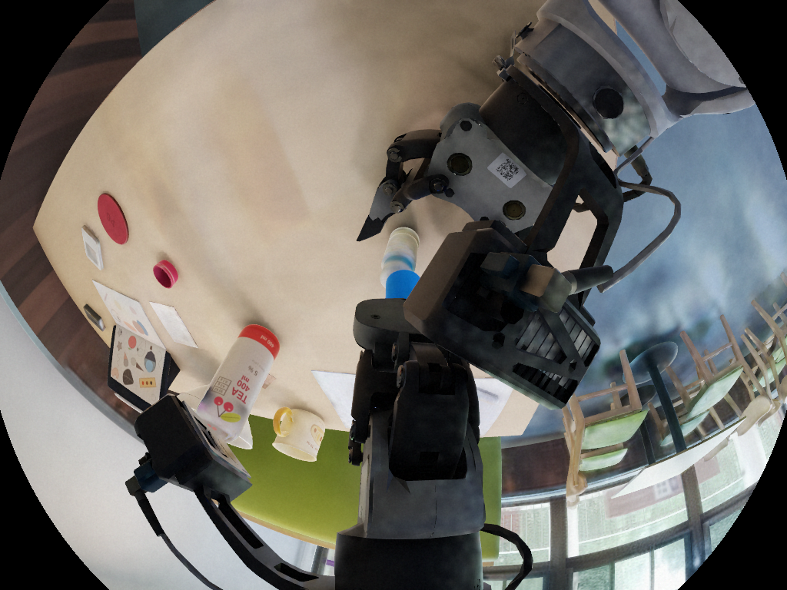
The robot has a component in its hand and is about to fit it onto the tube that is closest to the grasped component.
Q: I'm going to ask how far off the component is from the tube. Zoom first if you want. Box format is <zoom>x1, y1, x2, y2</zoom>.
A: <zoom>350, 230, 450, 330</zoom>
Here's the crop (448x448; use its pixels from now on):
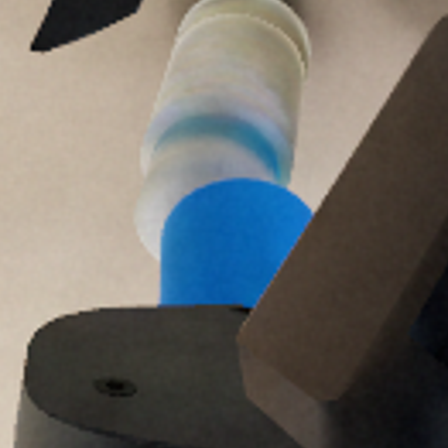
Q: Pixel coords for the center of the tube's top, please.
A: [201, 227]
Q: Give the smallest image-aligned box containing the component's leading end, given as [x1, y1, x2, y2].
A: [160, 176, 320, 299]
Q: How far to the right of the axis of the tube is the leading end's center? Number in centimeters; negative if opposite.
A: 0.65
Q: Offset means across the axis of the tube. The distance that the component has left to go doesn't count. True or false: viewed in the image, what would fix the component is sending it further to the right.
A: False
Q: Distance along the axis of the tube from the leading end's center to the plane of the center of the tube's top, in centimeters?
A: 0.50 cm
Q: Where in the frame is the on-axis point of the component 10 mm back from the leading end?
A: [242, 284]
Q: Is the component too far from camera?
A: No
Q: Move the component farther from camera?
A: Yes
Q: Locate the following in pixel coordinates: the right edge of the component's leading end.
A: [318, 250]
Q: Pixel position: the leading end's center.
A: [240, 240]
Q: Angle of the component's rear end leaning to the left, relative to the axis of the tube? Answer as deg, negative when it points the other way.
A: -8
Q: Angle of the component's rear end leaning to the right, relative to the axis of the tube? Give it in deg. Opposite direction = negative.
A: 8
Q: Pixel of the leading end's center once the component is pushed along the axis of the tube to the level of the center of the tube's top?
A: [244, 221]
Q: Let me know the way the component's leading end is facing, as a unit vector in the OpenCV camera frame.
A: [0.00, -0.67, 0.74]
